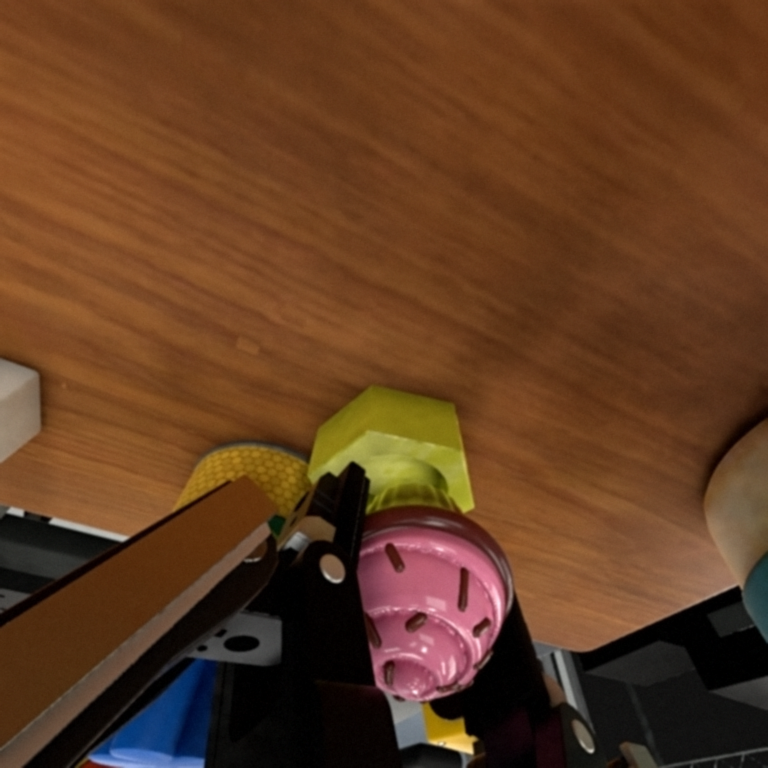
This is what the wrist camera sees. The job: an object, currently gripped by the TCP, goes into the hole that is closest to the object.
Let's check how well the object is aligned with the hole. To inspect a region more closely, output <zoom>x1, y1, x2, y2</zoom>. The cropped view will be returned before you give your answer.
<zoom>220, 388, 600, 768</zoom>
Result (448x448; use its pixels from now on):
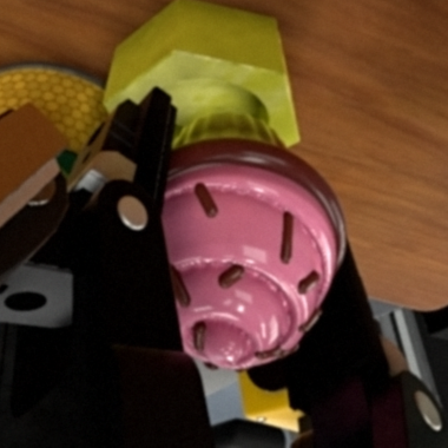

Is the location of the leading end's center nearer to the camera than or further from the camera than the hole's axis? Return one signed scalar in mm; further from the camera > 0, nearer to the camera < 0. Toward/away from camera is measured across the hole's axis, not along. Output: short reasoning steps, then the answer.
Leading end at (228, 159), hole at (204, 123)
Gap along the axis ≈ 12.6 mm
Pushed straight in, it lands at (227, 122)
Its miss has a component of 1.0 px nearer to the camera
Scale that way ≈ 2.05 px/mm
Offset = 1.0 / 2.05 = 0.5 mm
Answer: -0.5

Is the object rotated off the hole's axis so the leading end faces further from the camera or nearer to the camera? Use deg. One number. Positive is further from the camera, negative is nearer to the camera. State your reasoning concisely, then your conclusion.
If it were straight, the object would be seen about 57° from end-on
It's seen about 39° from end-on
Its back end leans 57 - 39 = 18° nearer to the camera, so its leading end points further from the camera
Answer: +18

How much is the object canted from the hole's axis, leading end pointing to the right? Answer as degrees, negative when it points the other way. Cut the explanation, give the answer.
+1

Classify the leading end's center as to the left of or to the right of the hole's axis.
Right
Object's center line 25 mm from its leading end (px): (230, 232)
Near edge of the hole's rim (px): (202, 78)
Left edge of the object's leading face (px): (170, 158)
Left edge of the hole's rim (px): (138, 123)
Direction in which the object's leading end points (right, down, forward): [0.06, -0.33, 0.94]
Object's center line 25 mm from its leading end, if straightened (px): (231, 252)
